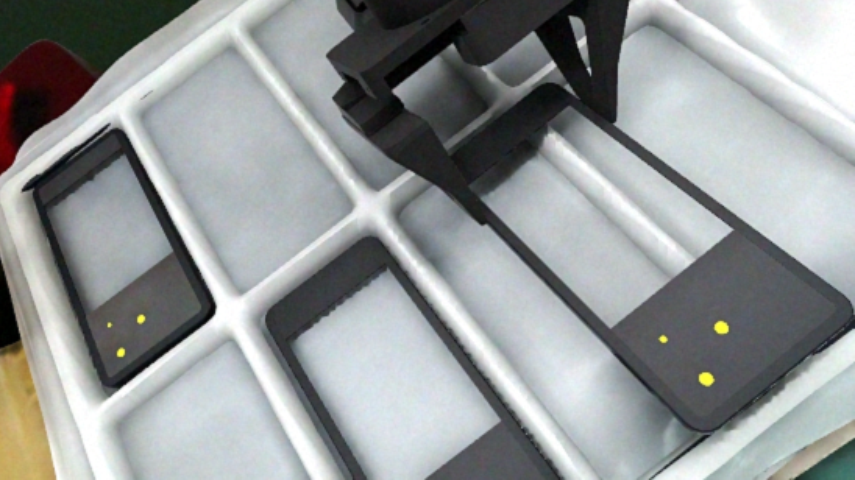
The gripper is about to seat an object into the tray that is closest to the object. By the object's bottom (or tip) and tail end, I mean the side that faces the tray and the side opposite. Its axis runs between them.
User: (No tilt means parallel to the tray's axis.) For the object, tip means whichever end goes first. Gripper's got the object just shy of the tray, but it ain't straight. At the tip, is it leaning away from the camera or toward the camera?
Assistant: Toward
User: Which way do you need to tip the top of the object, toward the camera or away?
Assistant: toward
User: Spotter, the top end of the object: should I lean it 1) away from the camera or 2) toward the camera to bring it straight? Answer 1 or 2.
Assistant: 2
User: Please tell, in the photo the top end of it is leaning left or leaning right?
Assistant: left
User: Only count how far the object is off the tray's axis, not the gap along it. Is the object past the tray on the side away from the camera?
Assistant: Yes
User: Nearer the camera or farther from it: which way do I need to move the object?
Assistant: Nearer the camera.
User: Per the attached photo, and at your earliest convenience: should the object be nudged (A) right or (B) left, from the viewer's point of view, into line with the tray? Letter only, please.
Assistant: B
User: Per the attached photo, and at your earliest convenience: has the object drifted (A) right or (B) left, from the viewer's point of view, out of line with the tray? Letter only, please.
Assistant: A
